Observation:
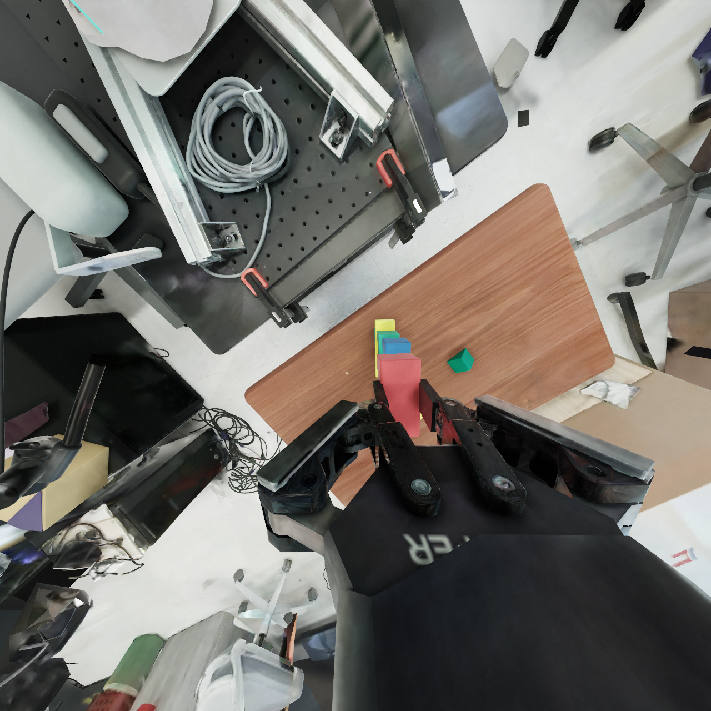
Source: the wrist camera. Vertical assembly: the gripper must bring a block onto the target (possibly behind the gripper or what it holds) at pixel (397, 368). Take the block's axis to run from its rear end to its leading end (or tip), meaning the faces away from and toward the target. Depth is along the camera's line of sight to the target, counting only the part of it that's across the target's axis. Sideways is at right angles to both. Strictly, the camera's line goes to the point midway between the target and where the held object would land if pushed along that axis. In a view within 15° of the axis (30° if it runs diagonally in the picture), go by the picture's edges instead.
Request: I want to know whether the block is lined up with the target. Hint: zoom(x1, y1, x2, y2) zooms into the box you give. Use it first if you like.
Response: zoom(330, 310, 460, 440)
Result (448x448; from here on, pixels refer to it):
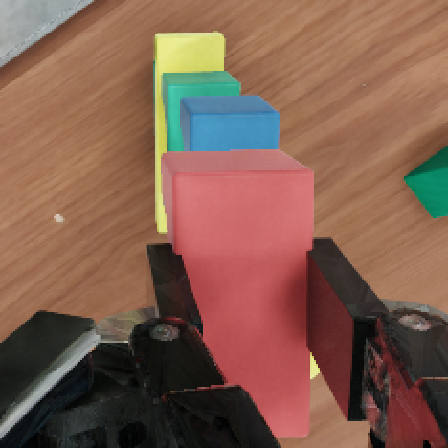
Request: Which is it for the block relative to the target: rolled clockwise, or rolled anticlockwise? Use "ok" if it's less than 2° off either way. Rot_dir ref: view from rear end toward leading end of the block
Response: ok
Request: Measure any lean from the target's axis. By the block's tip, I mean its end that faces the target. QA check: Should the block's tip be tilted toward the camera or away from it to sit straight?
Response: The tip should be tilted 6° toward the camera.
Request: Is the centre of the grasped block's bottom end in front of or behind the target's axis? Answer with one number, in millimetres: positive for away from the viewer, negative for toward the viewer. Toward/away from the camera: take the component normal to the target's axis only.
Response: -9.8
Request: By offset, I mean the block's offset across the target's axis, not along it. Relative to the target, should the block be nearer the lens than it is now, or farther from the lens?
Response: Farther
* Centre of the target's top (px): (233, 202)
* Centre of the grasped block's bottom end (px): (220, 267)
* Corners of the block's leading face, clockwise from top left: (160, 151), (280, 147), (277, 377), (163, 380)
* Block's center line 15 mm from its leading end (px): (231, 287)
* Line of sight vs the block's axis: 20°
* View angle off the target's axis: 22°
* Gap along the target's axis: 58.7 mm
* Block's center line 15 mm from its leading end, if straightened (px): (231, 294)
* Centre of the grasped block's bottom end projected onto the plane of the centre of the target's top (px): (189, 192)
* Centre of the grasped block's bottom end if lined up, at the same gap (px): (277, 280)
